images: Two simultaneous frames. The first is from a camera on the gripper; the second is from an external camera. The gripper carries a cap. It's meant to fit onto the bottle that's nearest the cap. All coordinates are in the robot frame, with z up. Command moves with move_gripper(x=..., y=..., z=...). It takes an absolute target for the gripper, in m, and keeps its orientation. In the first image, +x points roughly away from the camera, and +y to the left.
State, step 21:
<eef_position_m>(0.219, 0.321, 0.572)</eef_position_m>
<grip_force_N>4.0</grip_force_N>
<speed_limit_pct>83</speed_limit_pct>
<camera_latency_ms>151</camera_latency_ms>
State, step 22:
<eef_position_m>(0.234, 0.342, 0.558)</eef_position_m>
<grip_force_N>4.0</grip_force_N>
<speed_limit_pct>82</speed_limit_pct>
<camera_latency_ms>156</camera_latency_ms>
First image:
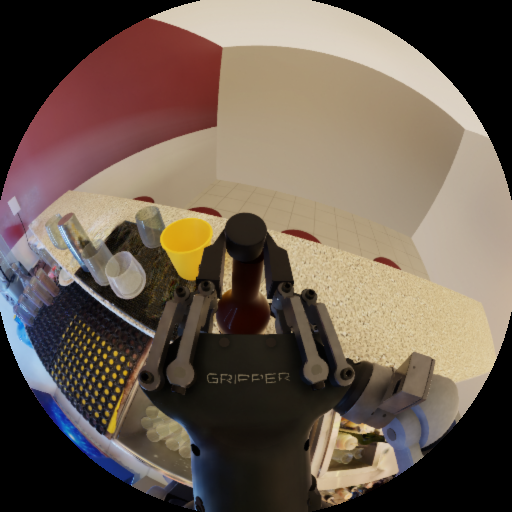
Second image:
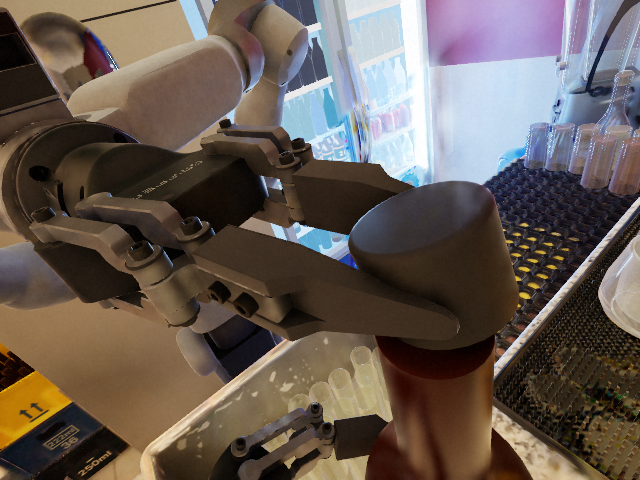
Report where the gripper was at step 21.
(0.219, 0.321, 0.572)

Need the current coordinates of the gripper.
(0.234, 0.342, 0.558)
